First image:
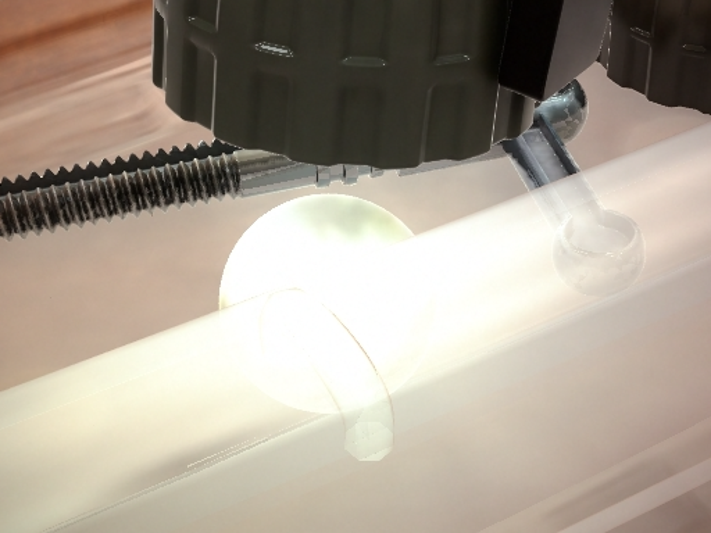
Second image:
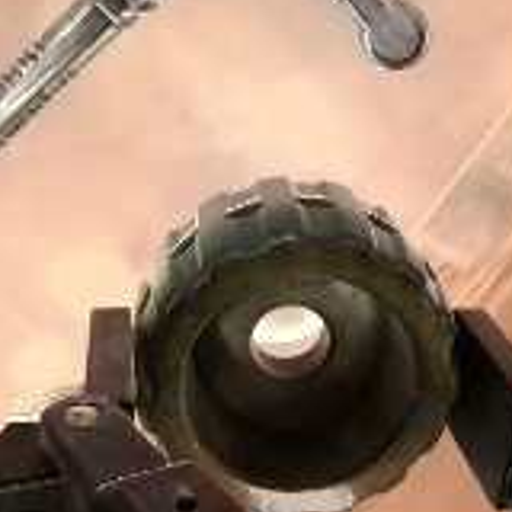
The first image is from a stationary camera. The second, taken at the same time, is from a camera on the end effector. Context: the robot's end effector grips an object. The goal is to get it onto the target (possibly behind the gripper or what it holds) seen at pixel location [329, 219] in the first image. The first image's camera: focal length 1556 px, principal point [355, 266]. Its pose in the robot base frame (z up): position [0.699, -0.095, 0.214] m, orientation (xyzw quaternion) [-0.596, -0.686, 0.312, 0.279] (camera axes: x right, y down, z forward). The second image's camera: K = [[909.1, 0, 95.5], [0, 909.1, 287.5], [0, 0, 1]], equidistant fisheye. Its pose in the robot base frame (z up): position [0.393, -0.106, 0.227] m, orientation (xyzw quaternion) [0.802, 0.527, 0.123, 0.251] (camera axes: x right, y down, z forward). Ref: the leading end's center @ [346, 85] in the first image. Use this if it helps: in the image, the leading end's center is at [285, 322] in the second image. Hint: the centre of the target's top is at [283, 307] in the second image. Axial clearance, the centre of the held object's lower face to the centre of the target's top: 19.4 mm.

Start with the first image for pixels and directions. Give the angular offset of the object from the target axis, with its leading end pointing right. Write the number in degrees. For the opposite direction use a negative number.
-4
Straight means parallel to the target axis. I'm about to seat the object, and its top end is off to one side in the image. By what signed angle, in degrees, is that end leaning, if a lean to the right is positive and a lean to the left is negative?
4°
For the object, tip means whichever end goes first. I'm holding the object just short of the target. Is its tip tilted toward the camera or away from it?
Toward the camera.
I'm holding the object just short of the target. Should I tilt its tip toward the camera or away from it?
Away from the camera.
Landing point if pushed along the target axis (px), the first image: [346, 183]
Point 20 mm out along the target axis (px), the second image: [293, 361]
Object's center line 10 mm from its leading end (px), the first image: [351, 25]
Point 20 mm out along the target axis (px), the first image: [329, 116]
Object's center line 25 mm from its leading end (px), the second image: [298, 378]
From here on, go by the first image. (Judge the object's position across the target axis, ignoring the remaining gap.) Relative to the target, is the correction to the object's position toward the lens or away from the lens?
Toward the lens
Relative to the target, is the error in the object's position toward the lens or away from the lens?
Away from the lens
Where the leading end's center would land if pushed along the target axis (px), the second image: [276, 271]
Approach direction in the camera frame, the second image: [0.07, -0.53, 0.84]
